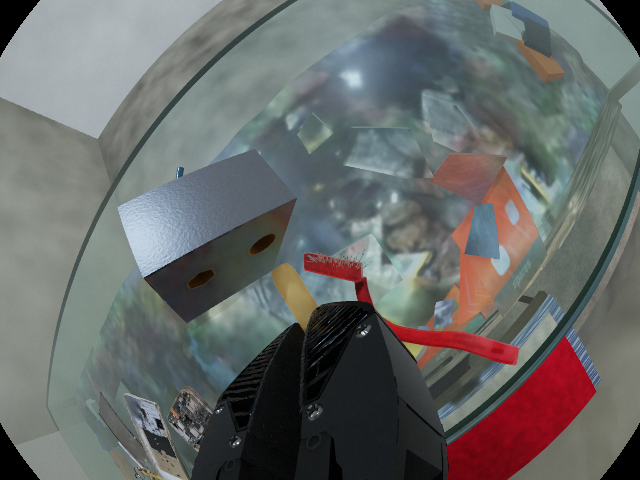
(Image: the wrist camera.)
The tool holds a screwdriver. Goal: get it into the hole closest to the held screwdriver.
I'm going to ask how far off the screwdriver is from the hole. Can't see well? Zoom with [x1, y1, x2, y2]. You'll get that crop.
[210, 200, 350, 340]
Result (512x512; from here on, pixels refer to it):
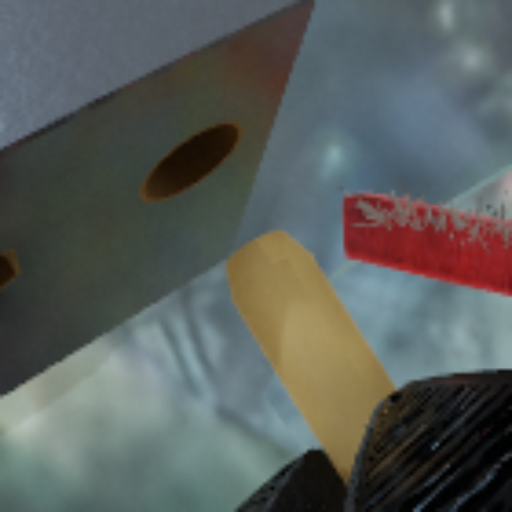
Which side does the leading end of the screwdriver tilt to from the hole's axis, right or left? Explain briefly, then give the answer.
Leading end at [255, 250]
20 mm back along its center line: [328, 368]
If it were straight, that would be at [340, 361]
The difference has a component of 13.8 px left
At about 7.14 px/mm, that's 13.8 / 7.14 = 1.9 mm
Its back end leans asin(1.9 / 20) = 5° that way, so its leading end points right
Answer: right
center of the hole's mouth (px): [192, 162]
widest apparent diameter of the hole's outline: 114 px
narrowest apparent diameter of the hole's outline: 39 px
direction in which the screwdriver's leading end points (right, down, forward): [-0.54, -0.78, 0.32]
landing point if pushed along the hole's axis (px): [190, 163]
